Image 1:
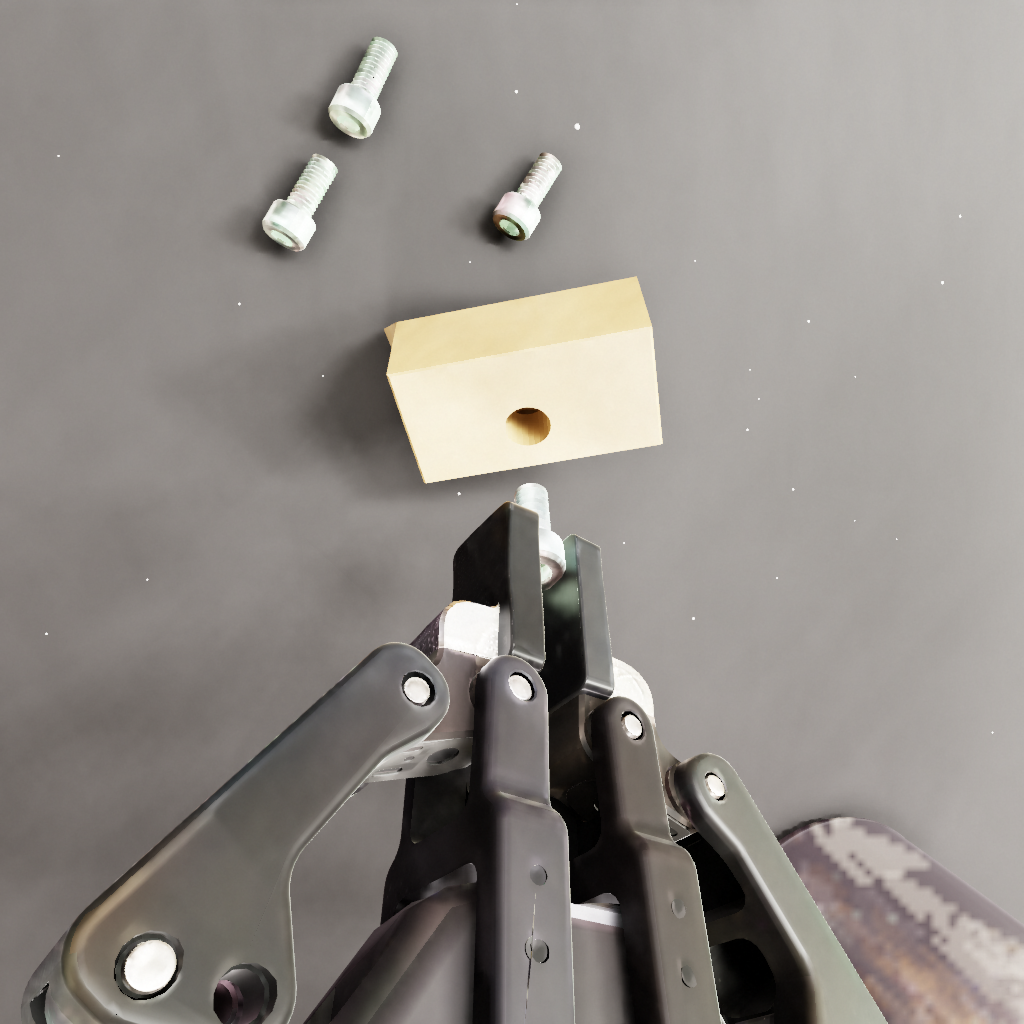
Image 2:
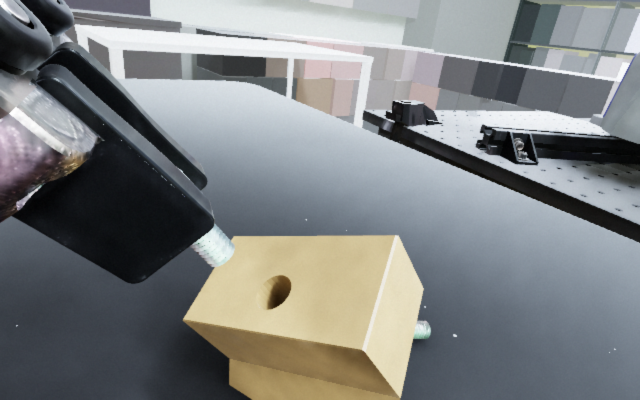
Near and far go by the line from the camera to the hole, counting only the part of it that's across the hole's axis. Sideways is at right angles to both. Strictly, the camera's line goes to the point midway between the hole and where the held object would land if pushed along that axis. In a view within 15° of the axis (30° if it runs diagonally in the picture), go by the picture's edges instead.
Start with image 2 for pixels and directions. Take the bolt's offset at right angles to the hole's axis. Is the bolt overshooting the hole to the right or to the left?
left
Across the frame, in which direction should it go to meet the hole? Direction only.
right
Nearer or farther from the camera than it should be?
nearer
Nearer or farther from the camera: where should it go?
farther
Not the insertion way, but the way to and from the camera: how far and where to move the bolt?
1.2 mm farther from the camera
